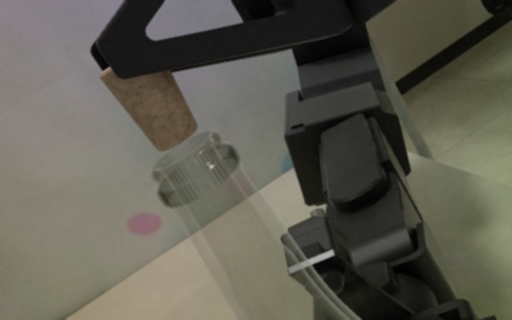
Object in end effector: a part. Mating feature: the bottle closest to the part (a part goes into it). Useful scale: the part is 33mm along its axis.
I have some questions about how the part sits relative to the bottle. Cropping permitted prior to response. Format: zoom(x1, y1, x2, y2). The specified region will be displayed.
zoom(110, 50, 240, 180)
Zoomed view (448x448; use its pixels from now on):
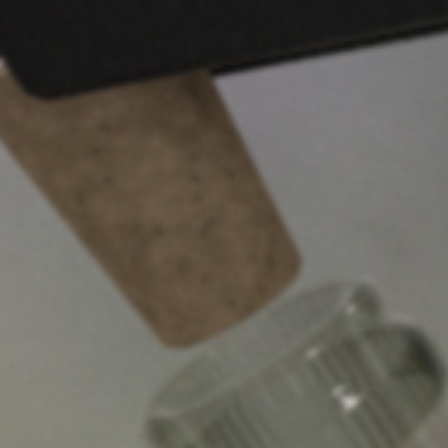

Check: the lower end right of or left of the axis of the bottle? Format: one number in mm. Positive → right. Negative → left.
1

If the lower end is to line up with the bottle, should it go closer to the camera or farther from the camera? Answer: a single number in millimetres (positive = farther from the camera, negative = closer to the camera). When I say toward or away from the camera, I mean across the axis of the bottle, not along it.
-7

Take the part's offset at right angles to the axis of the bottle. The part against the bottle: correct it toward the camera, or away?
toward the camera
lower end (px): (236, 308)
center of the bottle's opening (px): (249, 345)
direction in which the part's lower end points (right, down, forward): [0.50, 0.82, 0.28]
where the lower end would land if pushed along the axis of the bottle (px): (250, 328)
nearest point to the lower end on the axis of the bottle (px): (236, 324)
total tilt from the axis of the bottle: 1 degree
